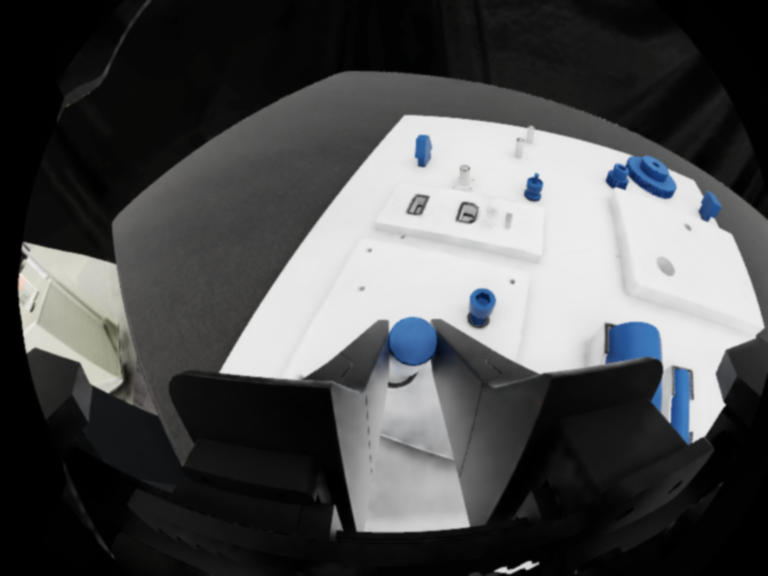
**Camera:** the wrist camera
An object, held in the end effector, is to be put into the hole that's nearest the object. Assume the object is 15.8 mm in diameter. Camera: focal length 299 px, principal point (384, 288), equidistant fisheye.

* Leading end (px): (405, 360)
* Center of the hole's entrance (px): (396, 367)
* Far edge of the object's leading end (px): (401, 344)
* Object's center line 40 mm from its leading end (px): (411, 345)
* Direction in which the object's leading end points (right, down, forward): [0.02, 0.36, 0.93]
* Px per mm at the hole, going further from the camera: 1.9
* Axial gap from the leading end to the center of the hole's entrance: 4.9 mm
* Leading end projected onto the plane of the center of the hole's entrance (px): (406, 363)
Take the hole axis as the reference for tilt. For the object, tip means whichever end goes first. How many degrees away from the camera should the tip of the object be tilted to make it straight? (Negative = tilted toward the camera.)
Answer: -16.0°
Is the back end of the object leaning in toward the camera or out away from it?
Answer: toward
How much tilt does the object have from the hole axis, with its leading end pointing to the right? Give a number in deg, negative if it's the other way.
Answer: -3.7
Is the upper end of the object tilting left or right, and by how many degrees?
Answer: Right, 3.7 degrees
